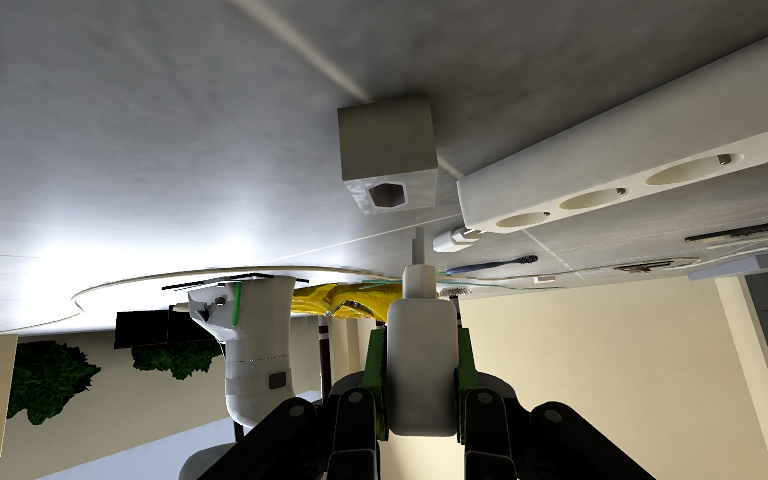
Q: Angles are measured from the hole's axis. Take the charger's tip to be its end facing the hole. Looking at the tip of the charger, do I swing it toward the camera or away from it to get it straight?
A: Toward
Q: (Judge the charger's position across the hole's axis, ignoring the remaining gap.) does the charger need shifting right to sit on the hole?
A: no
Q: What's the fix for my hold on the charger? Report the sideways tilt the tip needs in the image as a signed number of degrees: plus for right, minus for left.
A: -6°
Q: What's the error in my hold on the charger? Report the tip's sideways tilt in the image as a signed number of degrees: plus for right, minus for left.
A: 6°
